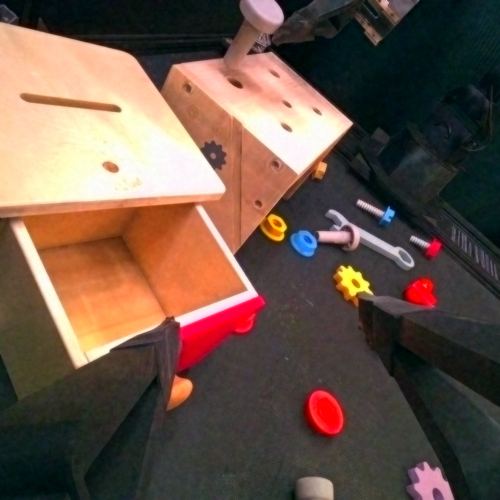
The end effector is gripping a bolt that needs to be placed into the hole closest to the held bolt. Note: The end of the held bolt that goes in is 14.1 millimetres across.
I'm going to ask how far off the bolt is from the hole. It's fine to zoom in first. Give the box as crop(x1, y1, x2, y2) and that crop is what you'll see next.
crop(180, 0, 300, 120)
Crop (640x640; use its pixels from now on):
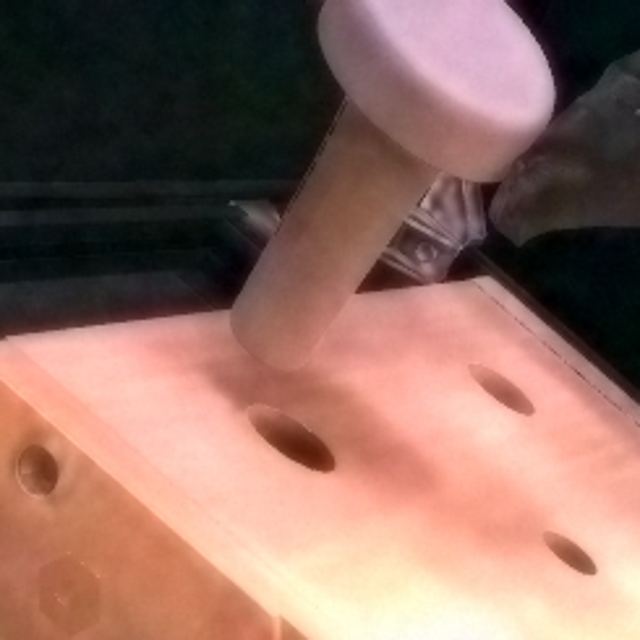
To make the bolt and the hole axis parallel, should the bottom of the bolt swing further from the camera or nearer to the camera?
Nearer
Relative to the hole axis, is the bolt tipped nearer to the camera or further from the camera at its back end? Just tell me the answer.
Nearer
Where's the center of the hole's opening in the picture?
[291, 438]
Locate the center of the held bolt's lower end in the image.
[267, 337]
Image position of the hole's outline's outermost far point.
[300, 422]
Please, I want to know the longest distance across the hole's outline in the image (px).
105
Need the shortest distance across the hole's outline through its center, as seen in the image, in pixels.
36
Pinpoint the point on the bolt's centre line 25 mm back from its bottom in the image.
[347, 209]
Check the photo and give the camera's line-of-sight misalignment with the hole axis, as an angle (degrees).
70
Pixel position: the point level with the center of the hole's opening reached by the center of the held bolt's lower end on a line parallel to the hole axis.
[233, 398]
